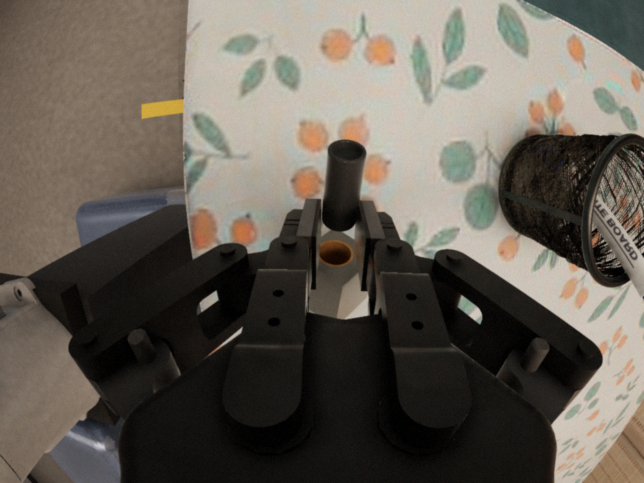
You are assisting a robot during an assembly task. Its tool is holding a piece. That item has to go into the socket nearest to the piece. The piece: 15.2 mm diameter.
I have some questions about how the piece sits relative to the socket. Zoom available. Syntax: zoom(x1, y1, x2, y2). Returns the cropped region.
zoom(210, 110, 400, 300)
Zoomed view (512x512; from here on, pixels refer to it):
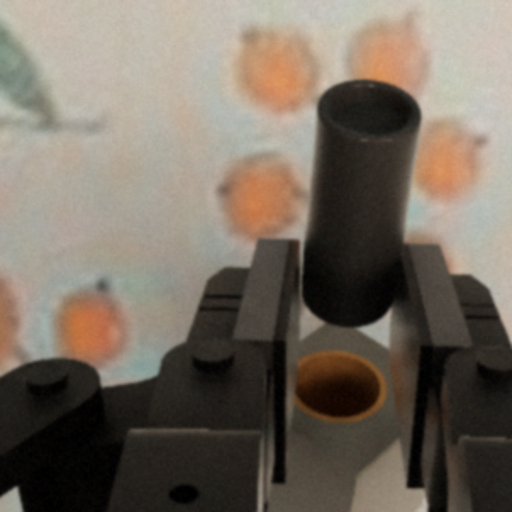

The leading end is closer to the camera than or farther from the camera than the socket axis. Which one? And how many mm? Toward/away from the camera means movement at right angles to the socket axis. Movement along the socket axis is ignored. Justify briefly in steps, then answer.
Leading end at (347, 292), socket at (336, 385)
Gap along the axis ≈ 23.4 mm
Pushed straight in, it lands at (334, 392)
Its miss has a component of 7.7 px closer to the camera
Scale that way ≈ 3.88 px/mm
Offset = 7.7 / 3.88 = 2.0 mm
So: 2.0 mm closer

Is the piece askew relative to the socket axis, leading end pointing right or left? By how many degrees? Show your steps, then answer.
Leading end at (347, 292)
30 mm back along its center line: (365, 149)
If it were straight, that would be at (368, 129)
The difference has a component of 1.2 px left
At about 7.15 px/mm, that's 1.2 / 7.15 = 0.2 mm
Its rear end leans asin(0.2 / 30) = 0° that way
So: 0 degrees

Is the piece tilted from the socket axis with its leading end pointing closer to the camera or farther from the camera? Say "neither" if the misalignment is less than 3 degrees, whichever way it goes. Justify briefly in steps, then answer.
If it were straight, the piece would be seen about 51° from end-on
It's seen about 42° from end-on
Its rear end leans 51 - 42 = 9° closer to the camera, so its leading end points farther from the camera
So: Farther

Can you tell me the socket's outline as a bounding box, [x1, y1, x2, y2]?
[293, 355, 380, 417]

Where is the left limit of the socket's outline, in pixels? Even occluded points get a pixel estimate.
(293, 379)

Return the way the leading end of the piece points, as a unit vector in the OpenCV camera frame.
[-0.04, 0.60, 0.80]

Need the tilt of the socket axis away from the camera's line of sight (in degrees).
45

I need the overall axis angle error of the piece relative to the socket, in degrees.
10
